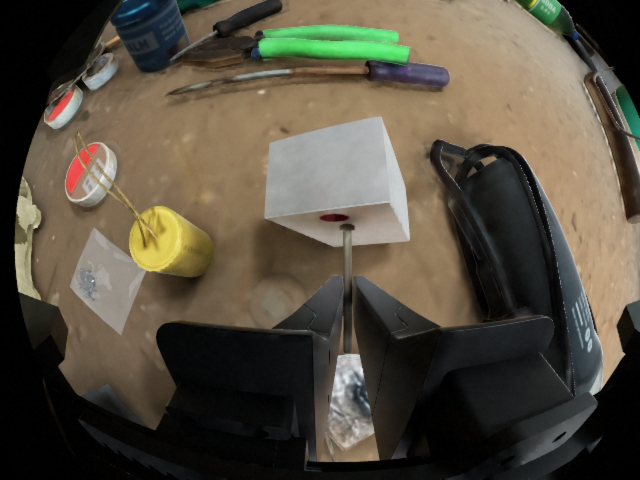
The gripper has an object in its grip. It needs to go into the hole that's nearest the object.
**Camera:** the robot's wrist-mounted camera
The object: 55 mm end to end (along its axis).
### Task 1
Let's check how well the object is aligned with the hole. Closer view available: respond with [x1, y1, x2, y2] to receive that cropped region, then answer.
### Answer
[290, 190, 400, 300]
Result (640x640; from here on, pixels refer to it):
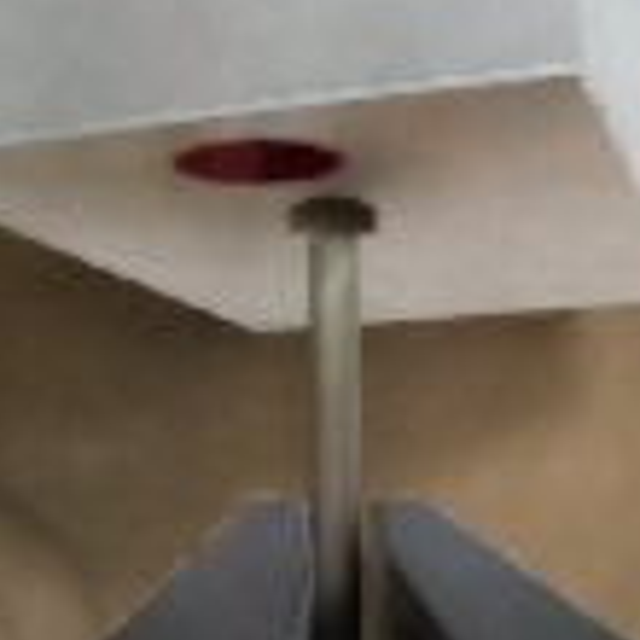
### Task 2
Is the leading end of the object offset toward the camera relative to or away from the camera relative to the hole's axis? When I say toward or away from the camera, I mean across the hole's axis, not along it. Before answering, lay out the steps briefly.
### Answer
Leading end at (331, 201), hole at (259, 162)
Gap along the axis ≈ 1.8 mm
Pushed straight in, it lands at (331, 177)
Its miss has a component of 16.1 px away from the camera
Scale that way ≈ 3.59 px/mm
Offset = 16.1 / 3.59 = 4.5 mm
So: away
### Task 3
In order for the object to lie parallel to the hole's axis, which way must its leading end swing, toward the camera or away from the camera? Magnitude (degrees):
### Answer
0°
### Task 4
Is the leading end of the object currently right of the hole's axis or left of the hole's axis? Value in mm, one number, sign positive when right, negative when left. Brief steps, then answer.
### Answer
Leading end at (331, 201), hole at (259, 162)
Gap along the axis ≈ 1.8 mm
Pushed straight in, it lands at (331, 177)
Its miss has a component of 70.9 px right
Scale that way ≈ 13.59 px/mm
Offset = 70.9 / 13.59 = 5.2 mm
So: +5.2
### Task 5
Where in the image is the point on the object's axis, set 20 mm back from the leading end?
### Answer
(335, 469)
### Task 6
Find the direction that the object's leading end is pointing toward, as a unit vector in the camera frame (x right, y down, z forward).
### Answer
[0.00, -0.98, 0.18]
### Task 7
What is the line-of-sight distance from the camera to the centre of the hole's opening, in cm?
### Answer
11.1 cm
